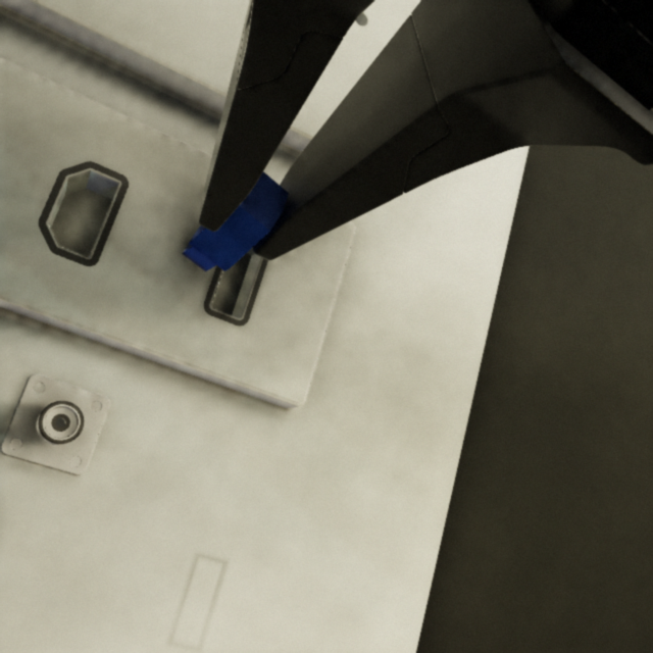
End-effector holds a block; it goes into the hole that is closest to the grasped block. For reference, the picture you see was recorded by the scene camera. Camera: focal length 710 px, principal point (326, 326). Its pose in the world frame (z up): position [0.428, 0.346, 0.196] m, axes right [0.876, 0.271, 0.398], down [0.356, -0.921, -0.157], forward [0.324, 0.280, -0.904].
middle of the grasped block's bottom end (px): (214, 232)
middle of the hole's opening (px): (238, 274)
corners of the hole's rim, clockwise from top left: (236, 231), (265, 244), (241, 319), (210, 307)
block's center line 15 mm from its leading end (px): (241, 213)
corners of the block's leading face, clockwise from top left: (222, 194), (244, 212), (205, 271), (181, 253)
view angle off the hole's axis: 21.3°
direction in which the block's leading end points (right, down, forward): [-0.52, 0.15, 0.84]
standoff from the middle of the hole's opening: 3.0 mm
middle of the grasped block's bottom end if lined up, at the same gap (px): (242, 272)
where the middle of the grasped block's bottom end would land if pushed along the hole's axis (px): (210, 236)
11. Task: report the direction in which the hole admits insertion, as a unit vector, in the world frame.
[0.00, 0.00, -1.00]
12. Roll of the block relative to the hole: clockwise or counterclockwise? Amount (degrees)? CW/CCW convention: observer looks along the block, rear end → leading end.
13.5° clockwise
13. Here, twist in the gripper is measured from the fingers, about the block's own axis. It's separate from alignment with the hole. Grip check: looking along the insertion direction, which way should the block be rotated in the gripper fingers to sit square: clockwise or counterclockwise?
Counterclockwise
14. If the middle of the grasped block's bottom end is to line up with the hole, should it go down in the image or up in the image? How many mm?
8.6 mm down
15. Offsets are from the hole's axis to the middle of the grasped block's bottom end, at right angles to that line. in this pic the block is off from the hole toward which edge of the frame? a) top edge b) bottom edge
a
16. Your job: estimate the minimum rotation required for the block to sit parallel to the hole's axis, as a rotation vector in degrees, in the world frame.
[3, -7, 0]
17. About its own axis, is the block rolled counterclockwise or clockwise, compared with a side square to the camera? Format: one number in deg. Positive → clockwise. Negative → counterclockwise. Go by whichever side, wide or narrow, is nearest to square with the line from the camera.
-19.1
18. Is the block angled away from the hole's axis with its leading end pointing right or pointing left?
left
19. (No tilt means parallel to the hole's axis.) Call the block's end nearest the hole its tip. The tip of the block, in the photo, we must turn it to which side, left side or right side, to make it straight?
right
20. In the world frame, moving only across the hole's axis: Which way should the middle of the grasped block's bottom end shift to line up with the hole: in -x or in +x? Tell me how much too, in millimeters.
9.2 mm +x
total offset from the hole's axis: 11.0 mm
